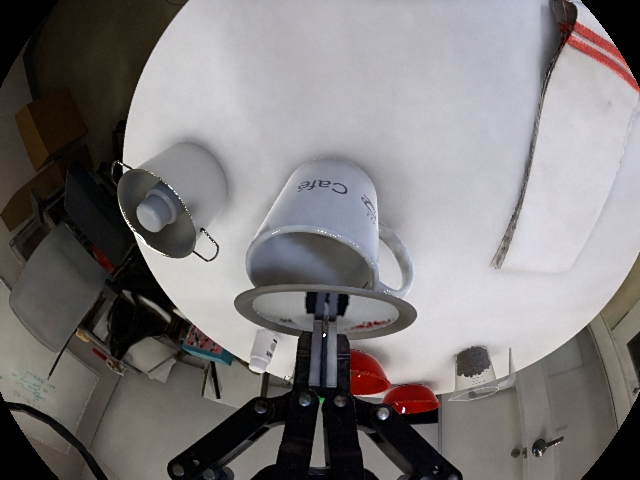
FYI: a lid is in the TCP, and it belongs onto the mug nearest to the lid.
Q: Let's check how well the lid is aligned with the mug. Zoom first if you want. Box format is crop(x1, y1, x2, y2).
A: crop(210, 140, 490, 420)
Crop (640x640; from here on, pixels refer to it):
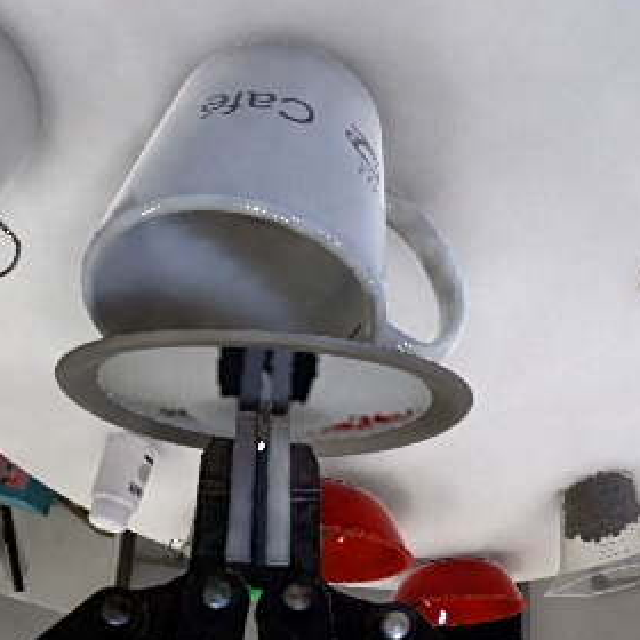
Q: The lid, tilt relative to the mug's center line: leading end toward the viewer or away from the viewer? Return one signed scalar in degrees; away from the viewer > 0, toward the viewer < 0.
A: -15
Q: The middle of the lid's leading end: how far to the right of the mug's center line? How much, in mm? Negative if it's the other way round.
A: 13.1
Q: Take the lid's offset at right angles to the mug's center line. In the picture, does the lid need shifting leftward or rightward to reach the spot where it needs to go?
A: It needs shifting leftward.
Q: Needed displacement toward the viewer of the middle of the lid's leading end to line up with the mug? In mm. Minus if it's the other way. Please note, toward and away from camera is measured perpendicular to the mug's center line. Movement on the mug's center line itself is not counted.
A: 2.4
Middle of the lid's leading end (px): (262, 403)
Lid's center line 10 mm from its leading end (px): (259, 442)
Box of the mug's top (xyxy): [79, 201, 383, 409]
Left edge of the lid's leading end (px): (90, 381)
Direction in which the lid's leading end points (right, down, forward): [0.08, -0.82, 0.56]
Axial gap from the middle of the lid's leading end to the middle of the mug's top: 19.5 mm
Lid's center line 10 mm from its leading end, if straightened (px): (256, 438)
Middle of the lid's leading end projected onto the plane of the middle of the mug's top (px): (274, 341)
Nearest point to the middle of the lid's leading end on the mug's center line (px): (210, 386)
